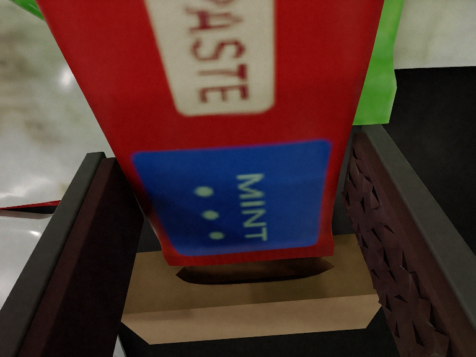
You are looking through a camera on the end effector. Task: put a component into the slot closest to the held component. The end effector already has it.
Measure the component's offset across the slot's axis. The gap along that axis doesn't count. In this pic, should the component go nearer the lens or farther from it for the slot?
Farther

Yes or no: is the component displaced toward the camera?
Yes

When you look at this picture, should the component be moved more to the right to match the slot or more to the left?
right

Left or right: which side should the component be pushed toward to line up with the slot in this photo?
right
